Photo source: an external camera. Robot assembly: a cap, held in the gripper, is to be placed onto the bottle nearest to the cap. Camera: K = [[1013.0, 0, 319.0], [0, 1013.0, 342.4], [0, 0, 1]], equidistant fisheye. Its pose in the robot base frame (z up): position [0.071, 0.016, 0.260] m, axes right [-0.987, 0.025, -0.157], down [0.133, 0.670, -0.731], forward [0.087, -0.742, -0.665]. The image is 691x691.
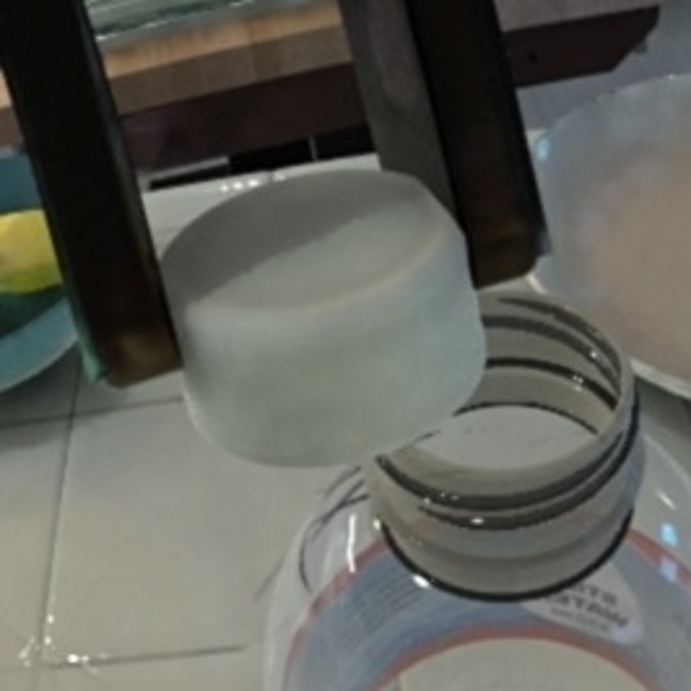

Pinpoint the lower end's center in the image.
(334, 366)
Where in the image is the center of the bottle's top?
(500, 373)
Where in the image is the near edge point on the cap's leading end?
(335, 468)
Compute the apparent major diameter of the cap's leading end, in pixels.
304 px
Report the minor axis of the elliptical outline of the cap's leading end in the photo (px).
178 px
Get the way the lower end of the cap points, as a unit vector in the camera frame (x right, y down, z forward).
[0.19, 0.81, 0.56]
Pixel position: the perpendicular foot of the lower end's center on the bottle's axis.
(498, 332)
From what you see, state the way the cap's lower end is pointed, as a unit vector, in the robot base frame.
[-0.03, 0.13, -0.99]
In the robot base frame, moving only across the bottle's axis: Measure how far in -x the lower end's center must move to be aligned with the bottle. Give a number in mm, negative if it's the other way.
+14.2
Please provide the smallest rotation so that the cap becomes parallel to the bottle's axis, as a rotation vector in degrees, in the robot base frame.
[-8, -2, 0]
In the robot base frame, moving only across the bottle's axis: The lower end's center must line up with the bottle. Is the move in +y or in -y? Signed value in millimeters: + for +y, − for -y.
-1.6
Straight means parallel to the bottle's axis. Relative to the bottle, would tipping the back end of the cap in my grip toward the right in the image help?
Yes
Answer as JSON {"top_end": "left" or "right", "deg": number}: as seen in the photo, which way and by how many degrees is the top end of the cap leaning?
{"top_end": "left", "deg": 2}
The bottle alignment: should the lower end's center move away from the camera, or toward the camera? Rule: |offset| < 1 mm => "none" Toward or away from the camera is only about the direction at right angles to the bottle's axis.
Away
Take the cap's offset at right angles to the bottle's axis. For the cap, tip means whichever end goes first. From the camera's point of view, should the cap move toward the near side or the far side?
Toward the far side.
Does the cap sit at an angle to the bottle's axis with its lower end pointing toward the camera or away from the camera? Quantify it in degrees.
Toward, 8 deg
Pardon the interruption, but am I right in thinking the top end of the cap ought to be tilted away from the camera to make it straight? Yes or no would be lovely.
No
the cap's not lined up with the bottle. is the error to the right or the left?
to the left
